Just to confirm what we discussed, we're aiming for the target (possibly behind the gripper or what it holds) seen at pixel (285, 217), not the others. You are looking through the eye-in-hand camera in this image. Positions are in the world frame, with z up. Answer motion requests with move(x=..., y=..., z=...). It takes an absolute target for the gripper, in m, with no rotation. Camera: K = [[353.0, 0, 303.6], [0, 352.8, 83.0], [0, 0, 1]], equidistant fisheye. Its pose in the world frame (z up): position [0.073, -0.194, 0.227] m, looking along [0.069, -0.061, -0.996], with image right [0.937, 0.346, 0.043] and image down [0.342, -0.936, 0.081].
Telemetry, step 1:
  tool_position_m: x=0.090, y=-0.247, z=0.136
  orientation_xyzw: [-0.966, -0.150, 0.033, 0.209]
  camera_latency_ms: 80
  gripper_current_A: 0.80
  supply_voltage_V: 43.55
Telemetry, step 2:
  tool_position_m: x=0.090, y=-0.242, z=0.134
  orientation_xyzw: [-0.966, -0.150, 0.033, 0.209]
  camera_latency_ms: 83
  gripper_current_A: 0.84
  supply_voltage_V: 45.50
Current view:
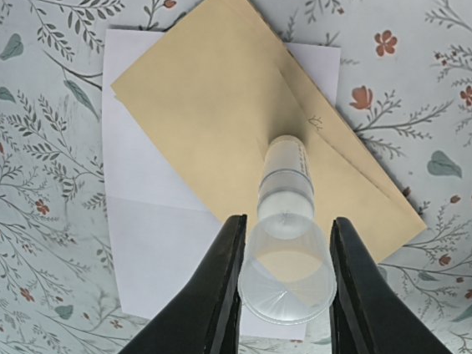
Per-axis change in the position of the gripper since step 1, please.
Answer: x=0.000, y=0.005, z=-0.002
